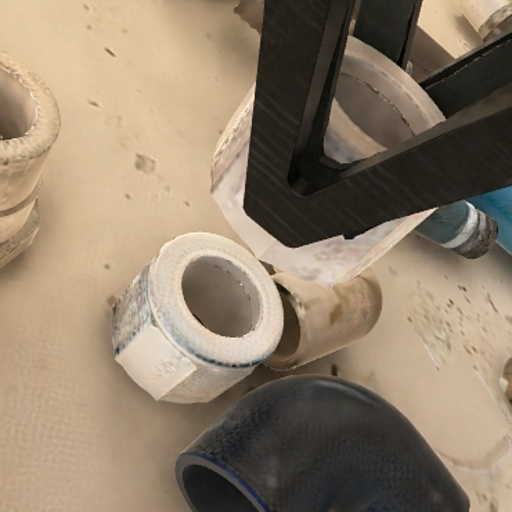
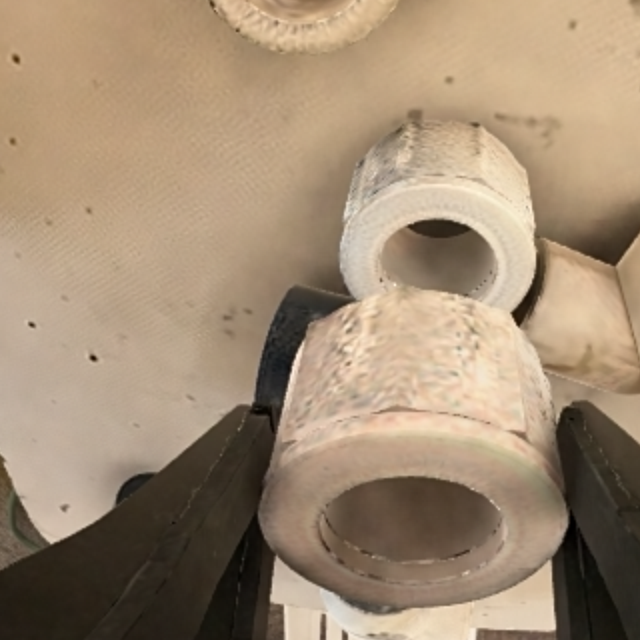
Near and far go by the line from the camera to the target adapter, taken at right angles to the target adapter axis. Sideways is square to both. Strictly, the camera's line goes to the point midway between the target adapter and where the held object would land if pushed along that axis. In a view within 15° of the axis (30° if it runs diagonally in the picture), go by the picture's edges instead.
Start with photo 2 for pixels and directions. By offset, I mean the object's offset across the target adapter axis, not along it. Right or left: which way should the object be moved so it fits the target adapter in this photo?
right

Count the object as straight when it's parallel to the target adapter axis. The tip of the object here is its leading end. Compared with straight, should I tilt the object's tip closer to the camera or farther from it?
Closer to the camera.

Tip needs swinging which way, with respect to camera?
Toward the camera.

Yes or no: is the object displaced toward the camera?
Yes

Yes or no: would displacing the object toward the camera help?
No

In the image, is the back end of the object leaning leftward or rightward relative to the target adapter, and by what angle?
Rightward, 2°

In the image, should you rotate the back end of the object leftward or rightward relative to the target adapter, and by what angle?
Leftward, 2°
